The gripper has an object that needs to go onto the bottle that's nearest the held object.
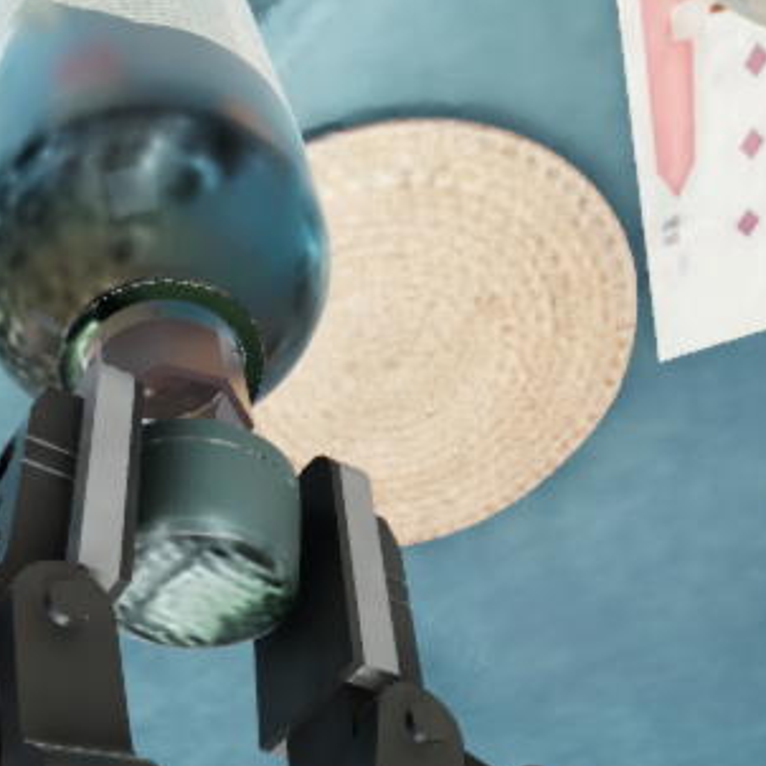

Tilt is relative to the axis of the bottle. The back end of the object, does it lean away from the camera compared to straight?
Yes
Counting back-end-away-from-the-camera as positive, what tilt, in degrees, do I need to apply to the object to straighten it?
-12 degrees
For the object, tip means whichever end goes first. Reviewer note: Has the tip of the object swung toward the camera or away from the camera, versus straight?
The tip has swung 12° toward the camera.
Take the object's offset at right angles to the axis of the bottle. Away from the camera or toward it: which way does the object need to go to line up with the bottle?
toward
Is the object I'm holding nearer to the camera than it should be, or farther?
It's farther than it should be.
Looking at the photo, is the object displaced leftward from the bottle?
No
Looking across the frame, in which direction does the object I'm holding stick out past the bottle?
To the right.
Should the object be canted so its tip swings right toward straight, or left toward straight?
Left
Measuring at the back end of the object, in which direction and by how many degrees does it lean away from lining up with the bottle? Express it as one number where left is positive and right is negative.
+10°
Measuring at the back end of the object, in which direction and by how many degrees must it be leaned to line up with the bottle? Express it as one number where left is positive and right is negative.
-10°
